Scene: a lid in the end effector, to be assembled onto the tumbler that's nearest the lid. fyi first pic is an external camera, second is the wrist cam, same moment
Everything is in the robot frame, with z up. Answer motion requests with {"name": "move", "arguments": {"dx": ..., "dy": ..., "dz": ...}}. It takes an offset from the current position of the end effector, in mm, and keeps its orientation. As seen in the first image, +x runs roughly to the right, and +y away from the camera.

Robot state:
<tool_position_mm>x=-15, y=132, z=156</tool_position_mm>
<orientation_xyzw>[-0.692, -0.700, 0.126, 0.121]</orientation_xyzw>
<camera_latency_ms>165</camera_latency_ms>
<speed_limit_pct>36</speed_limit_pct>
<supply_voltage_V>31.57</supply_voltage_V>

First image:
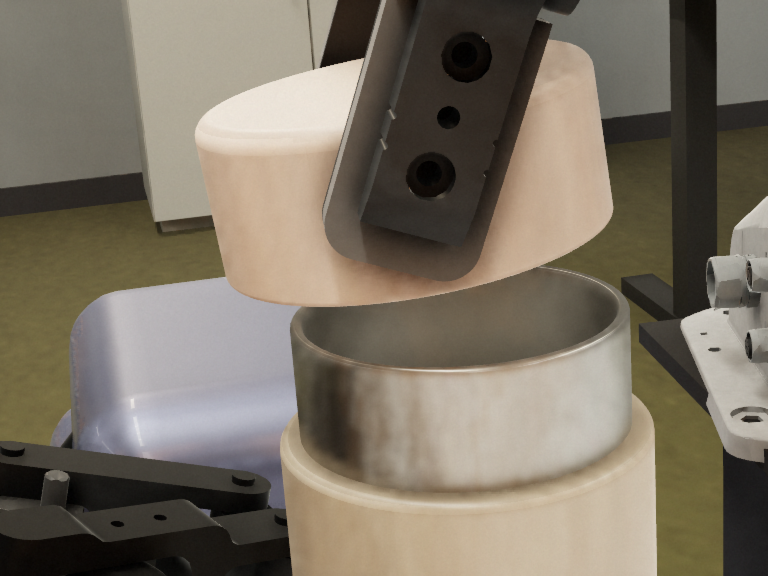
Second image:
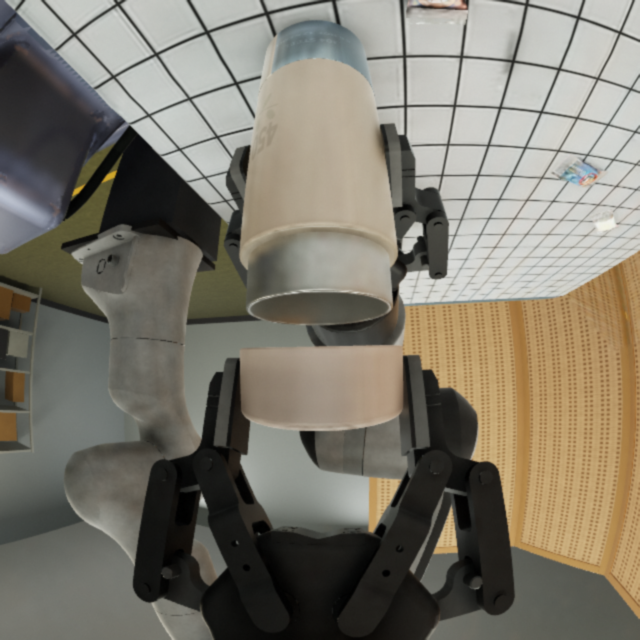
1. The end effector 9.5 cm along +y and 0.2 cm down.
{"name": "move", "arguments": {"dx": 0, "dy": 95, "dz": -2}}
